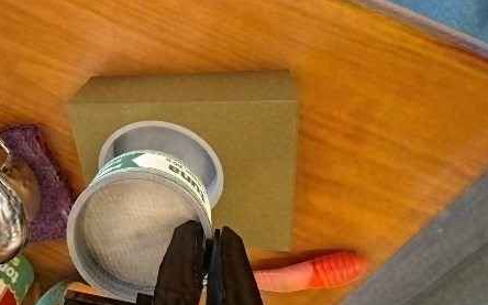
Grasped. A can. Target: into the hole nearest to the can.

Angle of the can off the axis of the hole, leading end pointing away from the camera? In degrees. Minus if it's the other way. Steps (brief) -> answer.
Leading end at [148, 207]
30 mm back along its center line: [138, 241]
If it were straight, that would be at [133, 255]
The difference has a component of 12.7 px toward the camera
At about 1.52 px/mm, that's 12.7 / 1.52 = 8.4 mm
Its back end leans asin(8.4 / 30) = 16° that way, so its leading end points away from the camera
Answer: 16

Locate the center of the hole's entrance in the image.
[159, 176]

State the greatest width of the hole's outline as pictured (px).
116 px

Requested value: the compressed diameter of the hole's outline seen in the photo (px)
91 px

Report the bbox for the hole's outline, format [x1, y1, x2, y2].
[103, 125, 217, 220]

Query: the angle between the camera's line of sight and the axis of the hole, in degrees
41°

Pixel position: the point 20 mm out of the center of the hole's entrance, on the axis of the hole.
[151, 200]

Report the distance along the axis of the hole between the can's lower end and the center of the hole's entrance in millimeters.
25.9 mm

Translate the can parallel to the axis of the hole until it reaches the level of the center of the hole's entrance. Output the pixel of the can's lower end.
[158, 176]

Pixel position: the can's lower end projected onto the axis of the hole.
[149, 207]

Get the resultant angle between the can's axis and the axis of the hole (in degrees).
16°
